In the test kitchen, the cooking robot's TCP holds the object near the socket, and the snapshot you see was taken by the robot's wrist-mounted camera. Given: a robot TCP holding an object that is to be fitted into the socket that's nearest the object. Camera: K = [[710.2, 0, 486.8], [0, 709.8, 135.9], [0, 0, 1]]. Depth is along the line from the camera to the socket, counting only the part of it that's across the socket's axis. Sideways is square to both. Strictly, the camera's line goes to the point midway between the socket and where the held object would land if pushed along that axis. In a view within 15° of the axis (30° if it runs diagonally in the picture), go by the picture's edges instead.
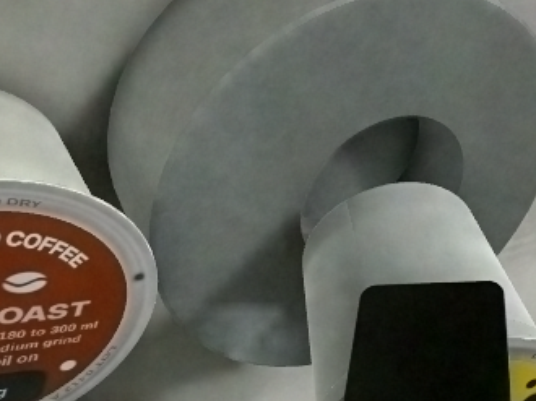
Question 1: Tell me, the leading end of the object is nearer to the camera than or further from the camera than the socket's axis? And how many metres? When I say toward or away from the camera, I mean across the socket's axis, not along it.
further, 0.0016 m
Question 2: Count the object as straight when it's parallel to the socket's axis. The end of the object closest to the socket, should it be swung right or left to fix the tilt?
It should be swung left.
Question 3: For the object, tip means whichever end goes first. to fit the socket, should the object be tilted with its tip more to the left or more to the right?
left
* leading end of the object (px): (390, 245)
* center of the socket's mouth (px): (387, 196)
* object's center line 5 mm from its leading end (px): (395, 262)
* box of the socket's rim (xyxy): [300, 115, 463, 270]
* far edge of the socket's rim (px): (423, 240)
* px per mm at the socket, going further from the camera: 3.1
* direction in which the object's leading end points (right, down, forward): [-0.33, -0.61, 0.72]
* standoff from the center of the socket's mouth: 0.0100 m
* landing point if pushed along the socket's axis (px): (368, 218)
